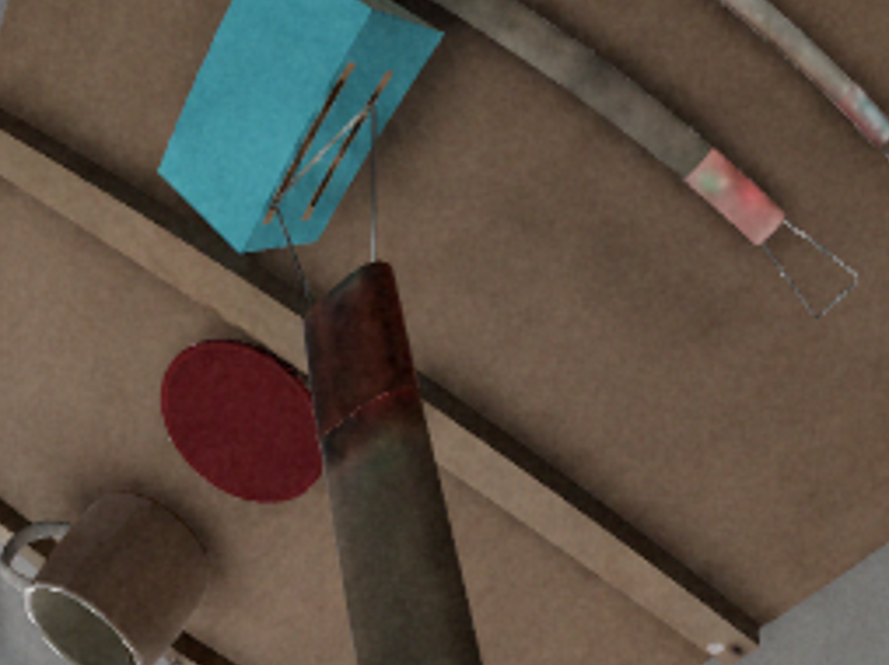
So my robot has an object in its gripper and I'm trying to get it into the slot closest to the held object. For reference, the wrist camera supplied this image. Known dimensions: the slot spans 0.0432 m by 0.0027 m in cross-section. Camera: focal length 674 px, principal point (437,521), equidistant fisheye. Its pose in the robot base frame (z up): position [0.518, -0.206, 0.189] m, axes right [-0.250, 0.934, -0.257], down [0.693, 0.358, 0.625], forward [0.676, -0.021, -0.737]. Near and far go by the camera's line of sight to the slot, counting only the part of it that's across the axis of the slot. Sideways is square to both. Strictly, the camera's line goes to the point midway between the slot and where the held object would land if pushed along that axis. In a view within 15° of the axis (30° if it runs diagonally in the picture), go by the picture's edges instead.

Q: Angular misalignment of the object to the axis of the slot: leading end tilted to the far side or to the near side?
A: far side
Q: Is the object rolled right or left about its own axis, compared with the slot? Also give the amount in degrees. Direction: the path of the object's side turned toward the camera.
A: 5° right
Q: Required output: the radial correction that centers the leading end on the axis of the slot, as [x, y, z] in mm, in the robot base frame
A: [2.7, -0.1, -1.9]
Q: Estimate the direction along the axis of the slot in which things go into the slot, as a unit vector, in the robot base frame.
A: [-0.28, -0.90, -0.34]
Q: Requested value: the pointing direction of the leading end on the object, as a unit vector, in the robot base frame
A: [-0.41, -0.53, -0.74]
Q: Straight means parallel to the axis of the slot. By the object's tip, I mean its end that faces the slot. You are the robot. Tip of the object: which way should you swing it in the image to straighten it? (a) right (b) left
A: b
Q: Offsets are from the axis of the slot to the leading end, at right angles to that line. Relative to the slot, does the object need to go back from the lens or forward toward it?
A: Back from the lens, 3.0 mm.
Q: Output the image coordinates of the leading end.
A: (320,152)
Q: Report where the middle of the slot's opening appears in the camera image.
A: (305,146)
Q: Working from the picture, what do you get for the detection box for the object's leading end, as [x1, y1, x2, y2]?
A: [274, 100, 373, 200]
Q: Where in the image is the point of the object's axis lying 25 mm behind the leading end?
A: (332,219)
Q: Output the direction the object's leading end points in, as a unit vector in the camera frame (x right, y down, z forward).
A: [-0.21, -0.94, 0.27]
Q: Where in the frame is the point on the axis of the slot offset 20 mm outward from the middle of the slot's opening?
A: (353,187)
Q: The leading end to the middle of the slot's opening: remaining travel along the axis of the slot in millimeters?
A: 7.1 mm
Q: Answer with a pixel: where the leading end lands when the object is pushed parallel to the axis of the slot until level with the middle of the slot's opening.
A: (304,138)
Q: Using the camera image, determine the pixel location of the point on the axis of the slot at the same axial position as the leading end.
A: (321,160)
